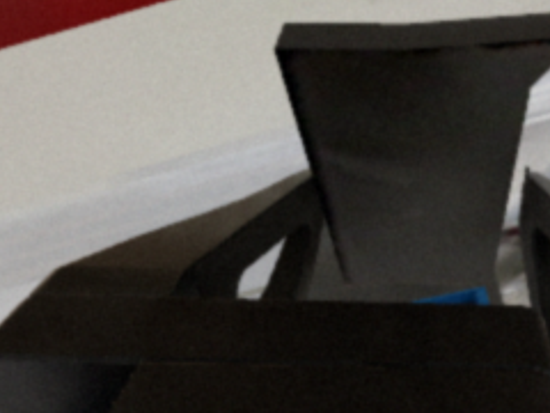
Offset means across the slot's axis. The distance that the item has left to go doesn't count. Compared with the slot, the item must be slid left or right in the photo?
Left
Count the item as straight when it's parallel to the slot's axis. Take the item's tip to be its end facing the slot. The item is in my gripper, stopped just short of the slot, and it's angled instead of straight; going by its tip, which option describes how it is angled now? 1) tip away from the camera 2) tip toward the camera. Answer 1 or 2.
2
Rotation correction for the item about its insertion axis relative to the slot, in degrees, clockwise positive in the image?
-11
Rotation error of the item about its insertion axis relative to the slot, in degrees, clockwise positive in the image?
+11
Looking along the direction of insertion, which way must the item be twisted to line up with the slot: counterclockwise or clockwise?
counterclockwise
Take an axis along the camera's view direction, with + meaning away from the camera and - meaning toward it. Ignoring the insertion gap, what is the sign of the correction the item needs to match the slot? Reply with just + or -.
+
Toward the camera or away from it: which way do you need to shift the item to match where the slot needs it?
Away
